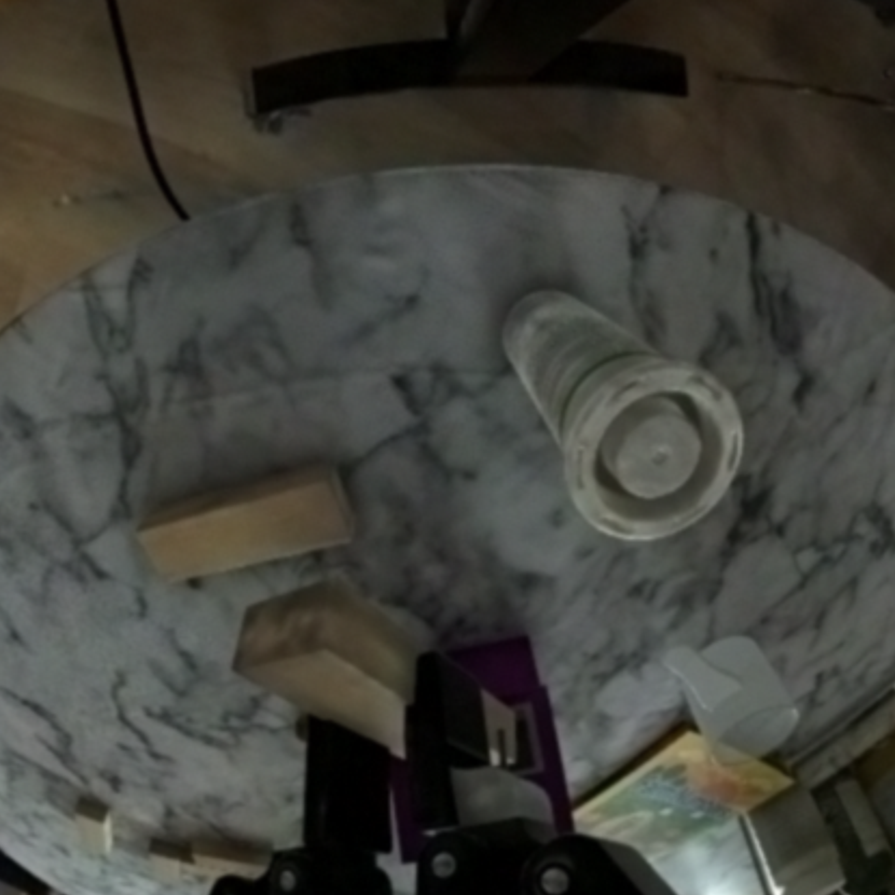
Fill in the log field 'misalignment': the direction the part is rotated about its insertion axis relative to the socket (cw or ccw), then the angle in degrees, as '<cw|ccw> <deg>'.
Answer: cw 5.3
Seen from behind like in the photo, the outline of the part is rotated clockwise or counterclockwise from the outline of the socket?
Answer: clockwise
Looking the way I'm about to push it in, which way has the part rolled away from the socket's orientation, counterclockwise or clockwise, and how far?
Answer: Clockwise, 5.3°.
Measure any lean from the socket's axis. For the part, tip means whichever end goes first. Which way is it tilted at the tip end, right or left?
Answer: right
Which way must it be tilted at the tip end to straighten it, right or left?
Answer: left
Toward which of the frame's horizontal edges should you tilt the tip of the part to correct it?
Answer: Toward the top edge
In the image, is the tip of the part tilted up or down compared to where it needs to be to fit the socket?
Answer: down
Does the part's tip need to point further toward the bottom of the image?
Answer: No
